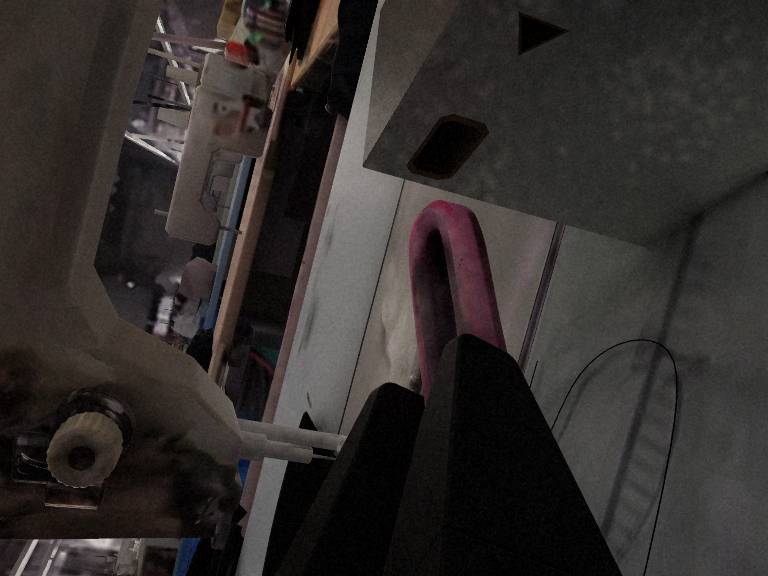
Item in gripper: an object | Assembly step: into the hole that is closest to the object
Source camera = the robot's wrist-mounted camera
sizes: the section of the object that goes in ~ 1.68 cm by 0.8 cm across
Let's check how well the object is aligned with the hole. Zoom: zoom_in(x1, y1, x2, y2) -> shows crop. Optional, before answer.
zoom_in(300, 40, 650, 390)
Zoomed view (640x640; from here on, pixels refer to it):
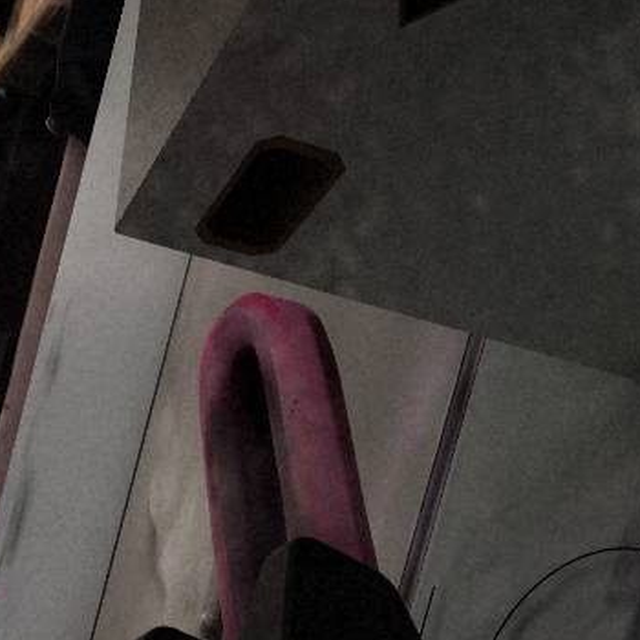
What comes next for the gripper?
Tilt the object's rear end 11 deg left, pivoting on its leading end. Twist it 10 deg counterclockwise, as seen from its rear end. Shift the object 1.0 mm right and 3.3 mm to the far side. Then push it straight in.
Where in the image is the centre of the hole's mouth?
(267, 200)
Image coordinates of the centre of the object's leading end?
(251, 306)
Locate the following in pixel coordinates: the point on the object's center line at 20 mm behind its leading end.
(282, 482)
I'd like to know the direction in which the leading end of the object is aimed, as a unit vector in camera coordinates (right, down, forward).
[-0.11, -0.90, 0.43]
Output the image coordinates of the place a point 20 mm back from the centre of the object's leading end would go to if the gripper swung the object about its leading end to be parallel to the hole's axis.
(242, 483)
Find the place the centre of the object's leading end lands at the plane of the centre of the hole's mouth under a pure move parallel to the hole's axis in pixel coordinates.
(258, 181)
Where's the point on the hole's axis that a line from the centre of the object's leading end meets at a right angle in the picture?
(260, 324)
